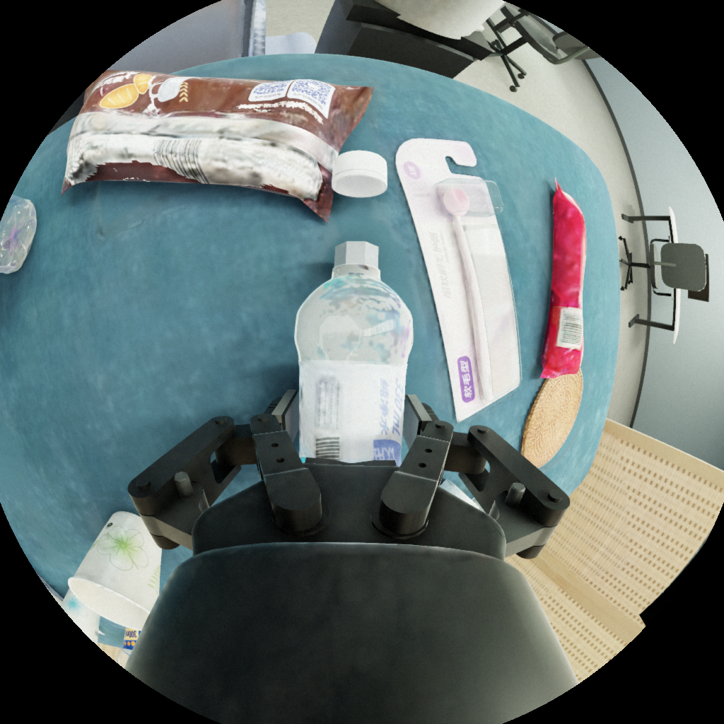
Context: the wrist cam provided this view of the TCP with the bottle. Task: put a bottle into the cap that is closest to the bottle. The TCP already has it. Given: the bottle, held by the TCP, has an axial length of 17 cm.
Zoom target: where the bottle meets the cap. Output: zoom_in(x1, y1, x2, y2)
zoom_in(230, 70, 560, 400)
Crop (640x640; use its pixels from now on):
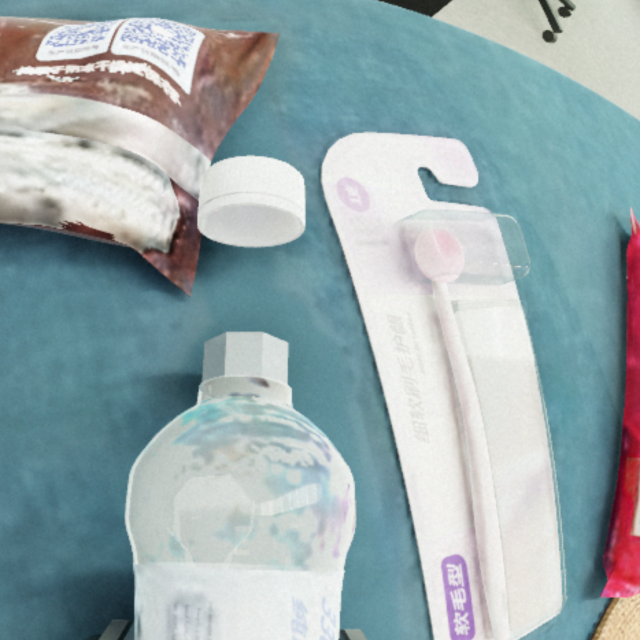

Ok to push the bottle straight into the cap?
Not yet. Swing the bottle's rear end 10° to the far side, pivoting on its leading end. Move the bottle 7.1 mm to the near side. Then slide it straight in.

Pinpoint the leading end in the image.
(247, 348)

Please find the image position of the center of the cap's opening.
(251, 227)

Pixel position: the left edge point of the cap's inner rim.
(201, 226)

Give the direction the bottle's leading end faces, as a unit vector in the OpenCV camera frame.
[0.03, -1.00, -0.02]

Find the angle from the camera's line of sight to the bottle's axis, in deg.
67°

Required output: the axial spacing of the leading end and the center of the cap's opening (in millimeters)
35.6 mm

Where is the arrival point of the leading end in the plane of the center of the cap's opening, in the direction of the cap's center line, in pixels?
(250, 237)

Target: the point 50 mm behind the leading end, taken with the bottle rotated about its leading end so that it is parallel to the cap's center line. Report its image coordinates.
(242, 521)
